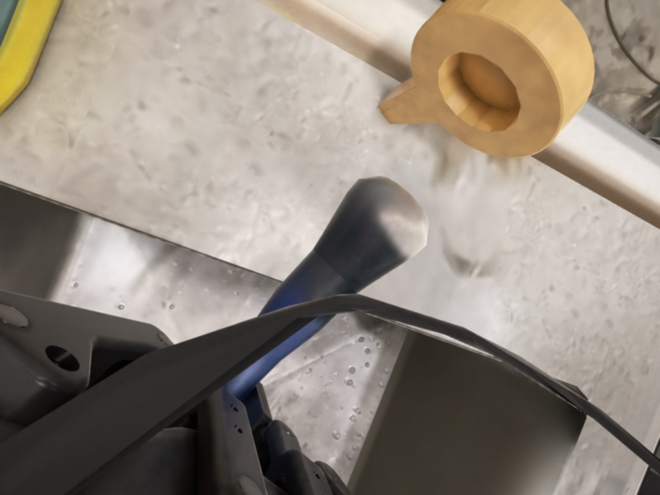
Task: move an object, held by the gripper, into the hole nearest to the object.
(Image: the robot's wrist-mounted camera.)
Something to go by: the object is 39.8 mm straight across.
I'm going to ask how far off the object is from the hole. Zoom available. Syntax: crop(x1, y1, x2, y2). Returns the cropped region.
crop(270, 0, 650, 380)
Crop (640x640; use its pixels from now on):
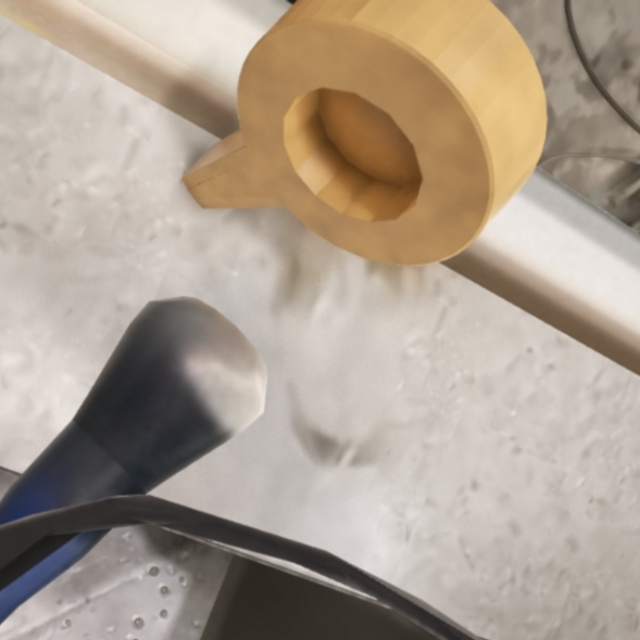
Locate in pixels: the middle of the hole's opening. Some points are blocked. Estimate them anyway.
[347, 160]
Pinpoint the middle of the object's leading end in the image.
[222, 338]
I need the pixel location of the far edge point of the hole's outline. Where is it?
[316, 196]
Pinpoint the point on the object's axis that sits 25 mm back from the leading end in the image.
[153, 409]
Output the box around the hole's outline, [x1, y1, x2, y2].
[283, 87, 421, 221]
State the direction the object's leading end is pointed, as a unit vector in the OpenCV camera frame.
[0.70, -0.71, 0.06]
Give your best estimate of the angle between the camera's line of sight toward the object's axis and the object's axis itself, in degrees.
73.5
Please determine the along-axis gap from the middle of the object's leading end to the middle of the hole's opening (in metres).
0.0562
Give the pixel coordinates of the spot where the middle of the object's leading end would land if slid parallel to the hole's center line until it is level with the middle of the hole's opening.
[364, 184]
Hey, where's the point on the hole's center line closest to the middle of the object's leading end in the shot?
[202, 315]
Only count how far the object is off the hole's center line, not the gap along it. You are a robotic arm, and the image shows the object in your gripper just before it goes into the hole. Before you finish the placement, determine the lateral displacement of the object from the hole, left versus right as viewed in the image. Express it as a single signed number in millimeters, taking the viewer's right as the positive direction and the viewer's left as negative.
+7.6 mm
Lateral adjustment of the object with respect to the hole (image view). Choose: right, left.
Left
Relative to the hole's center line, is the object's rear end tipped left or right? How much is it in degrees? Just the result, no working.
1.7° left
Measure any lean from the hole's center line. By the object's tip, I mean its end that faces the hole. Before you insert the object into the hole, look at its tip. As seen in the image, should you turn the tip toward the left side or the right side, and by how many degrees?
The left side, 1.7 degrees
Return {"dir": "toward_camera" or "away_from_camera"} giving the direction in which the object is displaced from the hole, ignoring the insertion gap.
{"dir": "away_from_camera"}
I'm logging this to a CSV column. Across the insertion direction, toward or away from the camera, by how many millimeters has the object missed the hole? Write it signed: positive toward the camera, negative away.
-2.8
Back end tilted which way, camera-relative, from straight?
Away from the camera.
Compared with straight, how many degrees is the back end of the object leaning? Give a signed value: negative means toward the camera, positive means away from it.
+1.9°
